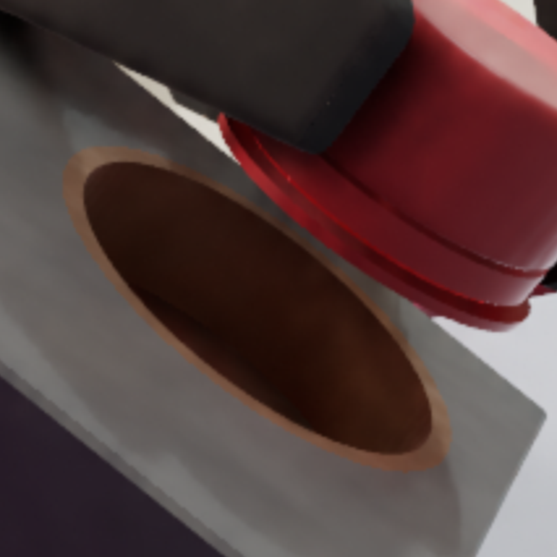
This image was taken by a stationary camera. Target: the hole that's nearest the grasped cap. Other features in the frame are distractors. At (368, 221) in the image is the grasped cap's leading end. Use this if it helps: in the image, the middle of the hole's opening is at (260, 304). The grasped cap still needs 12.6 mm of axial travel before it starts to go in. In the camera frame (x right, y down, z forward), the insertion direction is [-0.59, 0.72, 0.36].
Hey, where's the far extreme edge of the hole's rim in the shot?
(305, 249)

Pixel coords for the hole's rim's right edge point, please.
(428, 438)

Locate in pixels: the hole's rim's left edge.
(92, 170)

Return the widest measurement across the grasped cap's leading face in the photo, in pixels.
369

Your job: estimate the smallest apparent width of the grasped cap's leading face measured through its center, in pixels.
97

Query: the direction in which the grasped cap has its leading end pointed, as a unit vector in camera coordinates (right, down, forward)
[-0.56, 0.77, 0.31]

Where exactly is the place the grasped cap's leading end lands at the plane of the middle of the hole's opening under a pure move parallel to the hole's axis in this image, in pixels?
(285, 324)

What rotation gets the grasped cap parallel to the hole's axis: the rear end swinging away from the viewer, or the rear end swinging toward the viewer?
Toward

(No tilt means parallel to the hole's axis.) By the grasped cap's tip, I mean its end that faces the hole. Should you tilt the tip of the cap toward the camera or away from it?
away

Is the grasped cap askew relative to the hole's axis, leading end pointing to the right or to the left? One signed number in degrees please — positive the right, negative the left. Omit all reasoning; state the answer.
3

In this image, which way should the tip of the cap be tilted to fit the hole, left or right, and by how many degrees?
Left, 3 degrees
